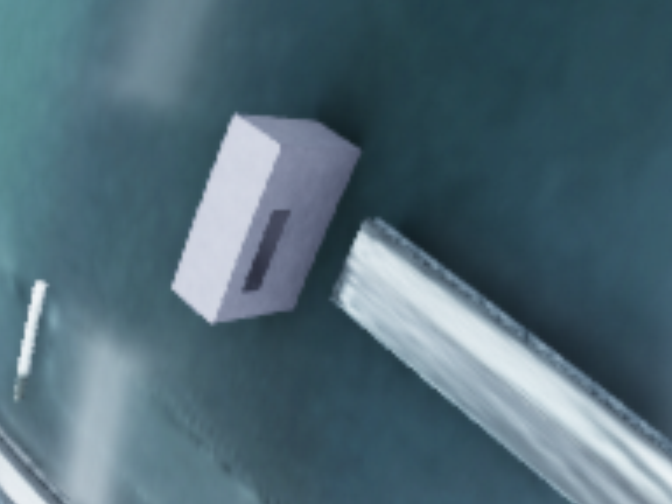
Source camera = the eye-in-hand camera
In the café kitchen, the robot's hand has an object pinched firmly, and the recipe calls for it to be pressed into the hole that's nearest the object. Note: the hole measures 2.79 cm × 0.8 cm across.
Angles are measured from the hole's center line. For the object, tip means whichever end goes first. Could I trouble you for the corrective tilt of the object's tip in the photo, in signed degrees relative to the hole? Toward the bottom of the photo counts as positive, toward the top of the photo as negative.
+2.0°
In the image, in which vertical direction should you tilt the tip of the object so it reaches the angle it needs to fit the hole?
Down
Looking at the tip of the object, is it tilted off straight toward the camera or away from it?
Away
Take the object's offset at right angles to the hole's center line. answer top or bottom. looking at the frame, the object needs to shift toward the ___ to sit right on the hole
bottom
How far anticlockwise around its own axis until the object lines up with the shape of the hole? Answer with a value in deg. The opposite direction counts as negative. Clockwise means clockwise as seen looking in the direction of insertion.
-0.2
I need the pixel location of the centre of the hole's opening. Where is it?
[265, 251]
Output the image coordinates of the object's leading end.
[354, 258]
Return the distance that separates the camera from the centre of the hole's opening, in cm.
25.5 cm
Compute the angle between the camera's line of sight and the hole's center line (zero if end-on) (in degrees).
55.0
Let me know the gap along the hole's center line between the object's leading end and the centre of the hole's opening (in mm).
24.5
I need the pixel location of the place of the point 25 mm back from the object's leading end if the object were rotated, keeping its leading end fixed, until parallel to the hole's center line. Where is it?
[418, 306]
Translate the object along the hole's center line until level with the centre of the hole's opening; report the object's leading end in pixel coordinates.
[298, 217]
